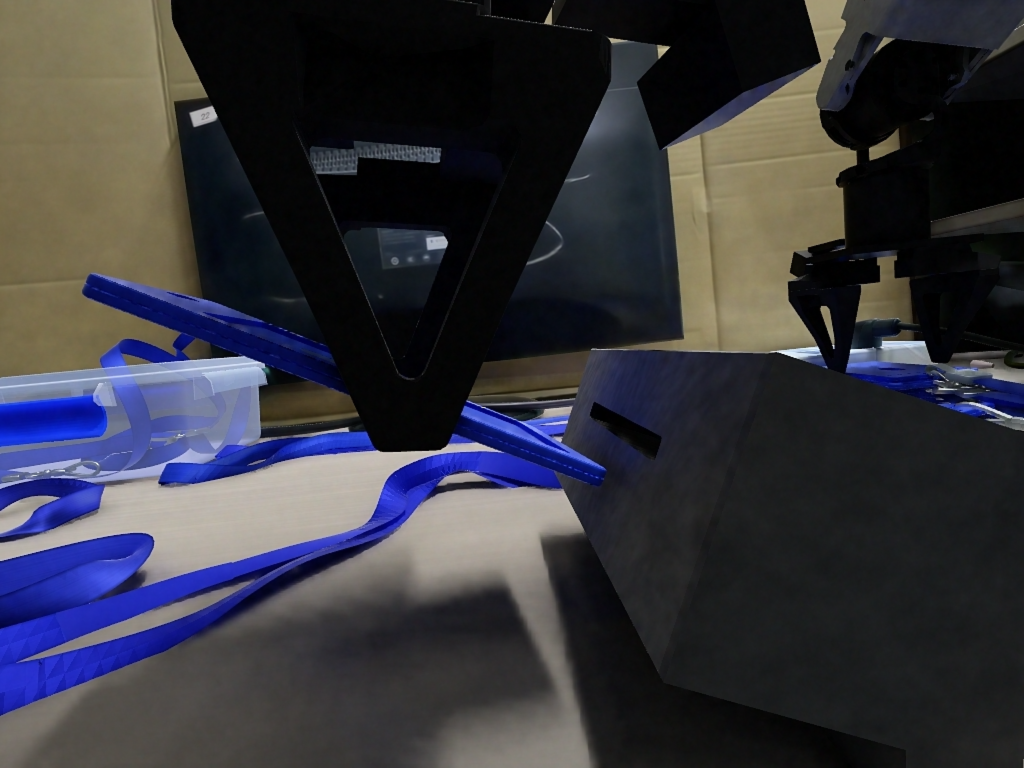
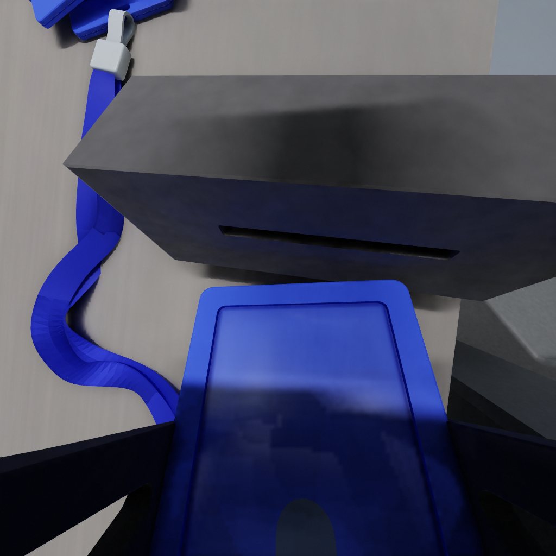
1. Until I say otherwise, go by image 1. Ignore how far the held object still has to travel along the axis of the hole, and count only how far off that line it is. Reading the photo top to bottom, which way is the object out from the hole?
Toward the bottom

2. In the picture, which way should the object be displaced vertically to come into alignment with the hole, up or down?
Up

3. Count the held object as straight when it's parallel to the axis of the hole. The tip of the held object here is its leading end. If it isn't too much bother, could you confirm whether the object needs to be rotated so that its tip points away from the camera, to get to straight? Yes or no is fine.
No

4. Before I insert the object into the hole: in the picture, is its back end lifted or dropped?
Lifted

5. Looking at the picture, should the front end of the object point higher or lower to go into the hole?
higher

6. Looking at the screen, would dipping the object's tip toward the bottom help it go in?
No

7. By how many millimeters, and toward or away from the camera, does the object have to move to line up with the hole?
9 mm toward the camera.

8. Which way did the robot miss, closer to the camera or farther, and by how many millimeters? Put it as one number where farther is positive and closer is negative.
+9 mm

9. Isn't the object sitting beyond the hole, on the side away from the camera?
Yes

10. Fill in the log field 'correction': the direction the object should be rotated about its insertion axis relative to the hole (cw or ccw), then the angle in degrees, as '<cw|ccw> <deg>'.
cw 3

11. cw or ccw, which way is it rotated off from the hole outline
ccw

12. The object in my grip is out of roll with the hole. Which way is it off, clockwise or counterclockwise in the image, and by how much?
Counterclockwise, by 3°.
